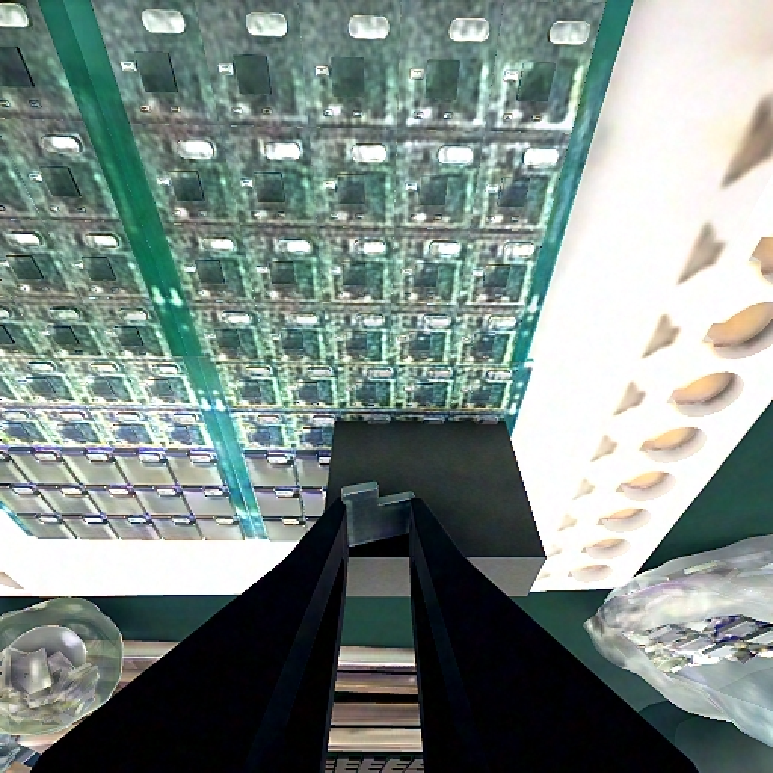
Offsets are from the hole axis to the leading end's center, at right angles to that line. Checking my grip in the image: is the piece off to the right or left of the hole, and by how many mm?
Left, 4 mm
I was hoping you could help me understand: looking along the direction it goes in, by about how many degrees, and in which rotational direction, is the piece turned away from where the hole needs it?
14.7° counterclockwise
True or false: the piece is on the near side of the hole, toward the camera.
True
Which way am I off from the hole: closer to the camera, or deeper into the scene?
Closer to the camera.
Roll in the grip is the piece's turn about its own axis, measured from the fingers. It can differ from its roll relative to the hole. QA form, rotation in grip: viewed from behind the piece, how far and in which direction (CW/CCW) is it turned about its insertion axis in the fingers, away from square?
15.4° CCW
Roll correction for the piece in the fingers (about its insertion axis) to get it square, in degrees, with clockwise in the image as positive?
15.4°
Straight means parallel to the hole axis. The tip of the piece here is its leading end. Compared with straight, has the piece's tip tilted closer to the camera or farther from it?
Closer to the camera.
